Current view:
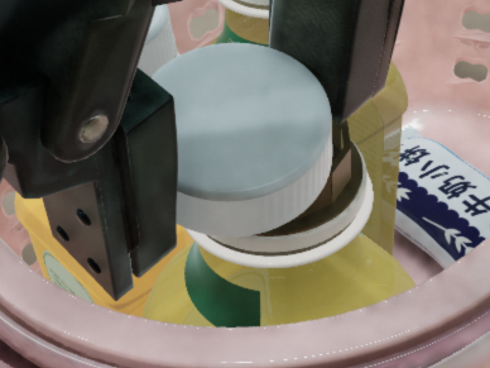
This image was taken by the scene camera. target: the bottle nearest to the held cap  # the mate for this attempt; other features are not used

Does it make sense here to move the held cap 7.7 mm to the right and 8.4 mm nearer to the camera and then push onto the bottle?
Not yet. That move goes the wrong way. Swing the held cap's rear end 12° further from the camera, pivoting on its bottom. Move the held cap 7.7 mm to the right and 8.4 mm further from the camera. Then push it straight on.
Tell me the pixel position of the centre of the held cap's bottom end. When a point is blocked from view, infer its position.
(231,154)
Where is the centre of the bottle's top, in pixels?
(268,138)
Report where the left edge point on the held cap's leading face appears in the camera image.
(134,160)
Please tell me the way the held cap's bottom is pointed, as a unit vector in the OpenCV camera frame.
[0.14, 0.59, 0.80]
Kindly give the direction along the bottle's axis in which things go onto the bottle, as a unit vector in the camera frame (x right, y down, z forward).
[0.16, 0.74, 0.65]
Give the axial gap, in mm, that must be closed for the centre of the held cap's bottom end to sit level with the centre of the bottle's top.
4.2 mm
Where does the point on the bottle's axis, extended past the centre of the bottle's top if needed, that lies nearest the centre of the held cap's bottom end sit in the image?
(267,123)
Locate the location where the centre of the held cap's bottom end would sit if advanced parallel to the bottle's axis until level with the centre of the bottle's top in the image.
(233,169)
